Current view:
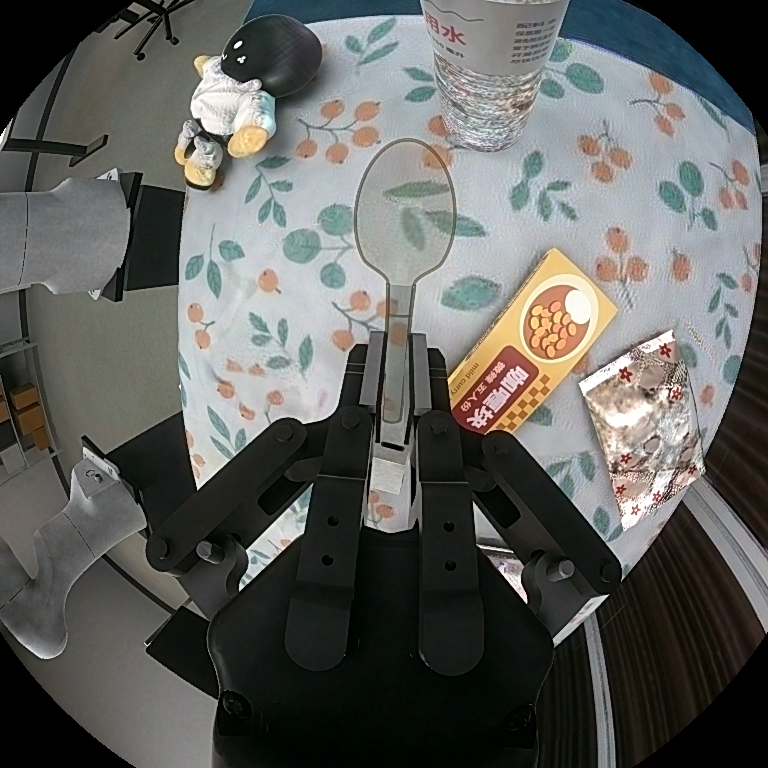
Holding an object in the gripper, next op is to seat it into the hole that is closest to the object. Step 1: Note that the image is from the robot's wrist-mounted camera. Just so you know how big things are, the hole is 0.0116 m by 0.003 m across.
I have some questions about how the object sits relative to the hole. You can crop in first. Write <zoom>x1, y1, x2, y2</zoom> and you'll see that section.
<zoom>320, 360, 430, 470</zoom>
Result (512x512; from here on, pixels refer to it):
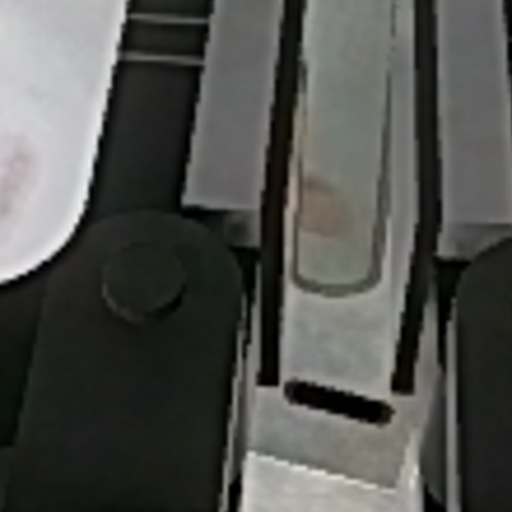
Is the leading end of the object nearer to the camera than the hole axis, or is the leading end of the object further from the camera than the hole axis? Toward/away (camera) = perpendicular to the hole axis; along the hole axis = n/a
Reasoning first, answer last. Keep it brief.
Leading end at (331, 293), hole at (338, 402)
Gap along the axis ≈ 22.3 mm
Pushed straight in, it lands at (323, 388)
Its miss has a component of 12.8 px further from the camera
Scale that way ≈ 6.92 px/mm
Offset = 12.8 / 6.92 = 1.8 mm
=> Further
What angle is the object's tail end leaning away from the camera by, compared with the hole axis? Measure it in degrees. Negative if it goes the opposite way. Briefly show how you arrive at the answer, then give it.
If it were straight, the object would be seen about 33° from end-on
It's seen about 31° from end-on
Its tail end leans 33 - 31 = 2° nearer to the camera, so its leading end points further from the camera
=> -2
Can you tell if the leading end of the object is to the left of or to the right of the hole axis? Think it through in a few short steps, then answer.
Leading end at (331, 293), hole at (338, 402)
Gap along the axis ≈ 22.3 mm
Pushed straight in, it lands at (323, 388)
Its miss has a component of 16.1 px to the left
Scale that way ≈ 7.93 px/mm
Offset = 16.1 / 7.93 = 2.0 mm
=> Left
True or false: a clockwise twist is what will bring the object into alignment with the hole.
True
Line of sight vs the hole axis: 28°
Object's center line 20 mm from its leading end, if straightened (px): (341, 189)
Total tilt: 1°
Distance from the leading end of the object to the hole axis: 2.7 mm
